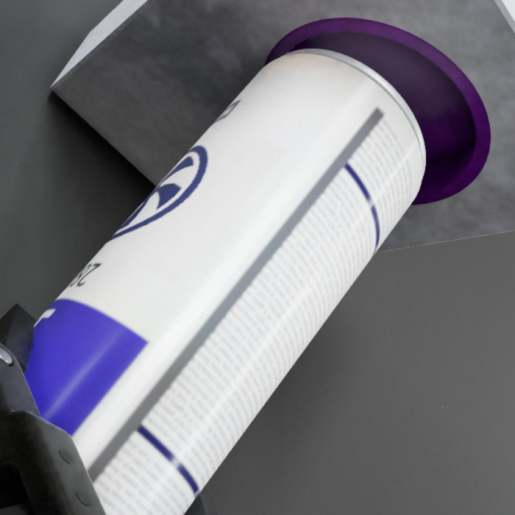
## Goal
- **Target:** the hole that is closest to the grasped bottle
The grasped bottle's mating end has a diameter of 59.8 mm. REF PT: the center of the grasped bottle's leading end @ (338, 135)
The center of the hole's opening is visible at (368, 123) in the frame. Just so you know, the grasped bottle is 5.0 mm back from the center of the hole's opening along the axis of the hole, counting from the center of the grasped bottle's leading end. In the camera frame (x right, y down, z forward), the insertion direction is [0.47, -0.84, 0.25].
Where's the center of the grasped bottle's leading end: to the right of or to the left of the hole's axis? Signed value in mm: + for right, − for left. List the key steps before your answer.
Leading end at (338, 135), hole at (368, 123)
Gap along the axis ≈ 5.0 mm
Pushed straight in, it lands at (345, 123)
Its miss has a component of 20.4 px left
Scale that way ≈ 3.32 px/mm
Offset = 20.4 / 3.32 = 6.1 mm
Answer: -6.1
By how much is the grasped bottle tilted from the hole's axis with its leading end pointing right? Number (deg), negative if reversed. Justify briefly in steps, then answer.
Leading end at (338, 135)
50 mm back along its center line: (244, 251)
If it were straight, that would be at (264, 267)
The difference has a component of 24.8 px left
At about 3.52 px/mm, that's 24.8 / 3.52 = 7.0 mm
Its rear end leans asin(7.0 / 50) = 8° that way, so its leading end points right
Answer: +8
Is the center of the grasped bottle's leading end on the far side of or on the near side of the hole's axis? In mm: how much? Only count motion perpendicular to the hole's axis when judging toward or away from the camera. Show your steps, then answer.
Leading end at (338, 135), hole at (368, 123)
Gap along the axis ≈ 5.0 mm
Pushed straight in, it lands at (345, 123)
Its miss has a component of 10.6 px to the far side
Scale that way ≈ 2.28 px/mm
Offset = 10.6 / 2.28 = 4.6 mm
Answer: 4.6 mm to the far side
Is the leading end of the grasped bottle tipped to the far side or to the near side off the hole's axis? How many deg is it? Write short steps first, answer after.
Leading end at (338, 135)
50 mm back along its center line: (244, 251)
If it were straight, that would be at (264, 267)
The difference has a component of 3.1 px to the near side
At about 1.6 px/mm, that's 3.1 / 1.6 = 1.9 mm
Its rear end leans asin(1.9 / 50) = 2° that way, so its leading end points to the far side
Answer: 2° to the far side
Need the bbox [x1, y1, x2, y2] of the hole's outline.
[272, 31, 475, 196]
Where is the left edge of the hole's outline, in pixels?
(275, 73)
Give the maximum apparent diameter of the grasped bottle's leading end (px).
192
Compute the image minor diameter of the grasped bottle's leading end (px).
131
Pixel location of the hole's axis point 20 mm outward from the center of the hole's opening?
(340, 174)
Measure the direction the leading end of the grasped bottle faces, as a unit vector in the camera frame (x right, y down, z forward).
[0.59, -0.76, 0.28]
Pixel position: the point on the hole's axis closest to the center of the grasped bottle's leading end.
(361, 136)
